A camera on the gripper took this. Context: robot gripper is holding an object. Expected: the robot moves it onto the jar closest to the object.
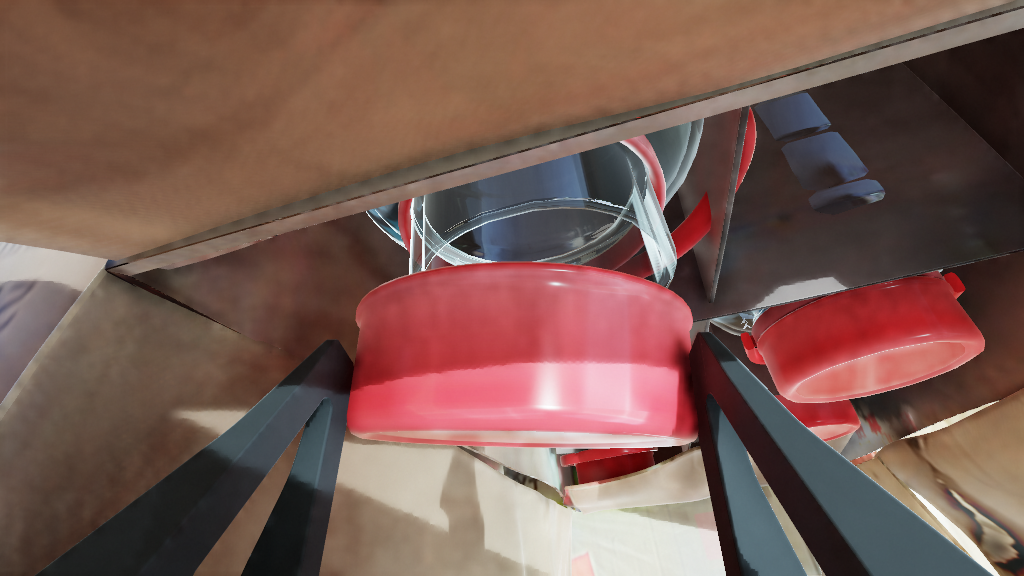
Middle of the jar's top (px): (542, 295)
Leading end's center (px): (522, 329)
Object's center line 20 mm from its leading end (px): (521, 387)
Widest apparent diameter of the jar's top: 269 px
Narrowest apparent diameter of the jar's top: 143 px
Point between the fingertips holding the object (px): (513, 348)
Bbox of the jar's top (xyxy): [409, 203, 676, 351]
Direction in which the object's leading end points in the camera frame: [0.02, -0.93, 0.38]
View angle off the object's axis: 73 deg
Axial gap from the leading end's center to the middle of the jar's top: 15.3 mm
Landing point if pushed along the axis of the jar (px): (518, 292)
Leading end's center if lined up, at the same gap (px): (548, 332)
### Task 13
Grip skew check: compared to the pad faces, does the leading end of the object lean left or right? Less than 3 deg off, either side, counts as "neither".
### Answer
neither
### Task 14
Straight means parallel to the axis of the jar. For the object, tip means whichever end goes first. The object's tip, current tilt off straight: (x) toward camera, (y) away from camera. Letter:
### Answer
x
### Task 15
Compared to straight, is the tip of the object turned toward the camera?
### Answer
Yes
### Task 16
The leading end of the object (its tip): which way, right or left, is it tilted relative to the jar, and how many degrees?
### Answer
Right, 7°
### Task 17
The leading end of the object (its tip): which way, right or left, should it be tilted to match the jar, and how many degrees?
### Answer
Left, 7°
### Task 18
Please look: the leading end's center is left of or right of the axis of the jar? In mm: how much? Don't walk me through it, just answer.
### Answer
Left, 8.9 mm
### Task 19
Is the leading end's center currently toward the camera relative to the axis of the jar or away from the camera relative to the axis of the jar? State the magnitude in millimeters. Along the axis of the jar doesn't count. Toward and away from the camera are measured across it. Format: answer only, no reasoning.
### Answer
Toward, 4.5 mm
